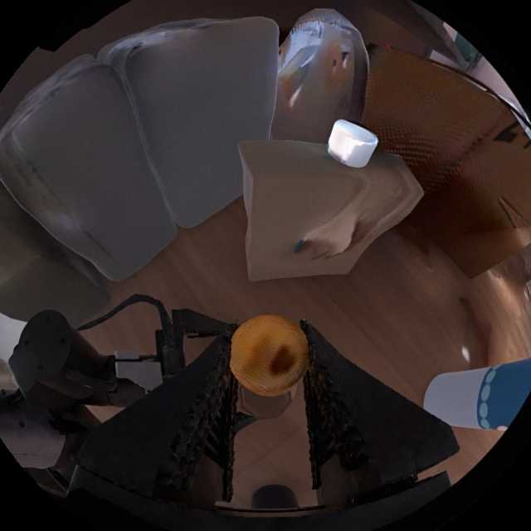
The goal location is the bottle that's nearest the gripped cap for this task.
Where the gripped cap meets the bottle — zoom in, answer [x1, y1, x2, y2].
[190, 260, 370, 440]
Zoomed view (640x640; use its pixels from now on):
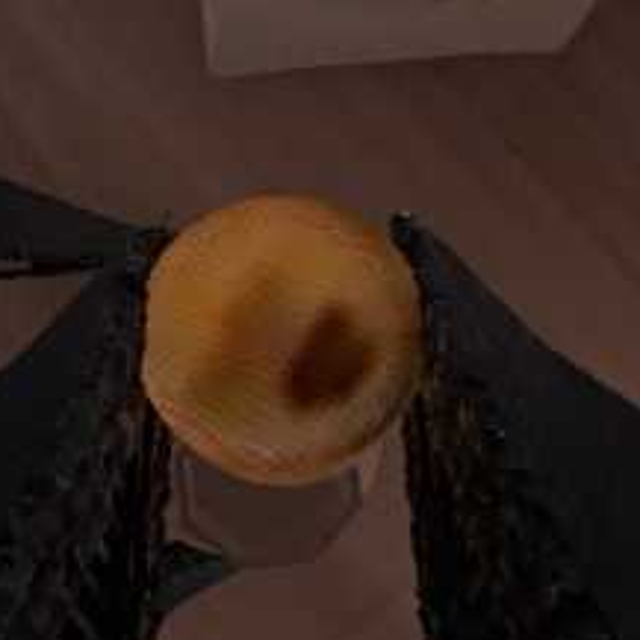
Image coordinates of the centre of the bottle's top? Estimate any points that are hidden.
(268, 483)
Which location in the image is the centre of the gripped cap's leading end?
(284, 364)
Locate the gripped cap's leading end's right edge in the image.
(409, 357)
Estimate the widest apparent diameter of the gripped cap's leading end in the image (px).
248 px
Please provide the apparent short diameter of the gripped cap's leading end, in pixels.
233 px
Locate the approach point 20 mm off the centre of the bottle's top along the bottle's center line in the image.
(280, 514)
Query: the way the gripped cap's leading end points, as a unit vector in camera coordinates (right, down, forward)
[0.04, 0.62, 0.79]
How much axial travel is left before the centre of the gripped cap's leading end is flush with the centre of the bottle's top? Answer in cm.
Can't tell exactly from nearly end-on: roughly 0.20 to 1.50 cm. A look from the side would settle it.
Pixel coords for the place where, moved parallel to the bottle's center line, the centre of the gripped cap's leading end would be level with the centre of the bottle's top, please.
(280, 363)
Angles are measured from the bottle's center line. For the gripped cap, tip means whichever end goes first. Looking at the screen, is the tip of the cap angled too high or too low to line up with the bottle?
Too low
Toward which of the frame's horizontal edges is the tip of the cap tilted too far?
Toward the bottom edge
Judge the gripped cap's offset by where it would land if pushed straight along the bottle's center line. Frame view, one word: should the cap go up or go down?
down
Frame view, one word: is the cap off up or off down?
up
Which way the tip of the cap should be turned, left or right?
It should be turned to the left.
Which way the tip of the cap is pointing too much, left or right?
It points too much to the right.
